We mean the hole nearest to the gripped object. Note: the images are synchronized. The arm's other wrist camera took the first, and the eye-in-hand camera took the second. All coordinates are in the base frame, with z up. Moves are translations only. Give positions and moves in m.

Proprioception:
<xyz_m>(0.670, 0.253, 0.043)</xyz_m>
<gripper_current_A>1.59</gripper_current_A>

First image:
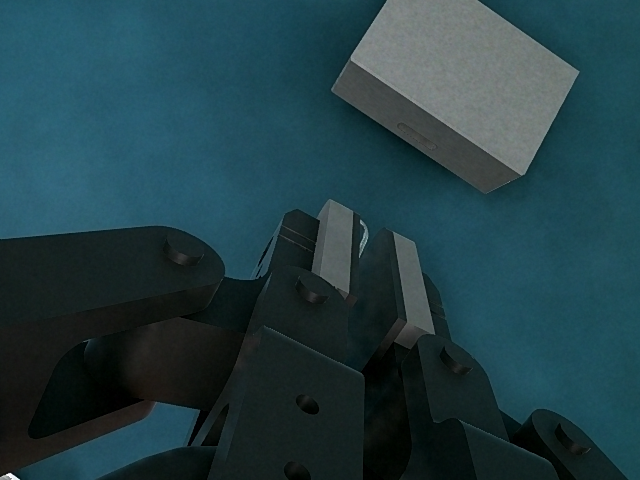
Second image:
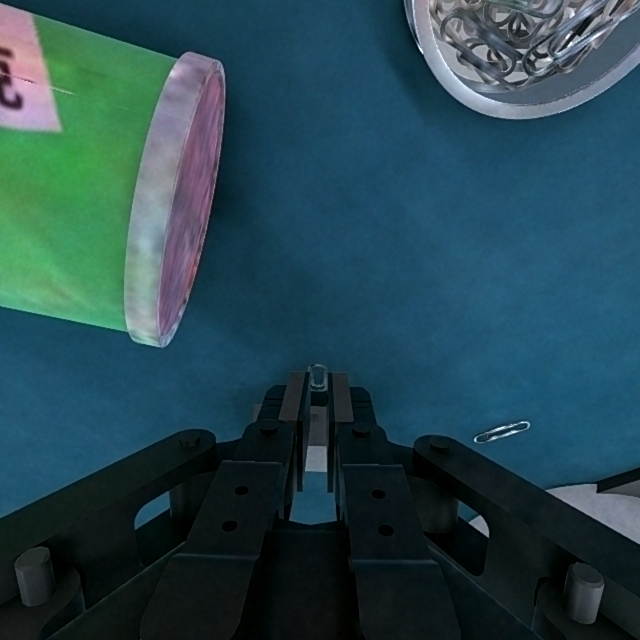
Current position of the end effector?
(0.670, 0.253, 0.043)
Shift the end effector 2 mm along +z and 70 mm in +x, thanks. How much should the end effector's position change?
(0.070, 0.000, 0.002)
